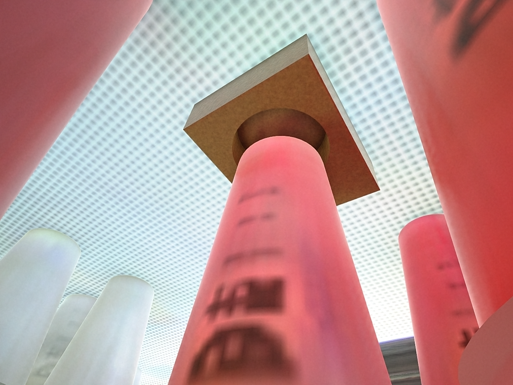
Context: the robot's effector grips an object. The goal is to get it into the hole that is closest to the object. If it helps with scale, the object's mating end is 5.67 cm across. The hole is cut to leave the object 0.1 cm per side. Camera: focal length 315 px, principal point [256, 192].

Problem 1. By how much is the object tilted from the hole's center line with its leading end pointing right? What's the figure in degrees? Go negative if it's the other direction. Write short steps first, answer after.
Leading end at [280, 170]
50 mm back along its center line: [279, 231]
If it were straight, that would be at [278, 232]
The difference has a component of 1.7 px right
At about 1.97 px/mm, that's 1.7 / 1.97 = 0.9 mm
Its tail end leans asin(0.9 / 50) = 1° that way, so its leading end points left
So: -1
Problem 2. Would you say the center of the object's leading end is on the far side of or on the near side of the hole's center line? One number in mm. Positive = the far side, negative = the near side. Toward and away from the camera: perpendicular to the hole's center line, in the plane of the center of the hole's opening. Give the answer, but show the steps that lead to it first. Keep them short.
Leading end at [280, 170], hole at [280, 152]
Gap along the axis ≈ 2.9 mm
Pushed straight in, it lands at [280, 167]
Its miss has a component of 15.5 px to the far side
Scale that way ≈ 1.29 px/mm
Offset = 15.5 / 1.29 = 12.0 mm
So: 12.0
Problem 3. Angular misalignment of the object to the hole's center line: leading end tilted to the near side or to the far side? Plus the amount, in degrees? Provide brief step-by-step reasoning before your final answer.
Leading end at [280, 170]
50 mm back along its center line: [279, 231]
If it were straight, that would be at [278, 232]
The difference has a component of 0.9 px to the near side
At about 1.27 px/mm, that's 0.9 / 1.27 = 0.7 mm
Its tail end leans asin(0.7 / 50) = 1° that way, so its leading end points to the far side
So: far side, 1 degree
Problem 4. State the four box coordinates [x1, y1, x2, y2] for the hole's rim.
[231, 107, 329, 188]
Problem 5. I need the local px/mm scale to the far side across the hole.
1.4
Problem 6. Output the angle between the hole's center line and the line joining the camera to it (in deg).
36 degrees
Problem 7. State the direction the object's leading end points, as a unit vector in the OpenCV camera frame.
[0.06, -0.67, 0.74]
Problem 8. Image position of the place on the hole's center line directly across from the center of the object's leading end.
[280, 154]
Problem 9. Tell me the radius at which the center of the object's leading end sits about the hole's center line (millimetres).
12.0 mm
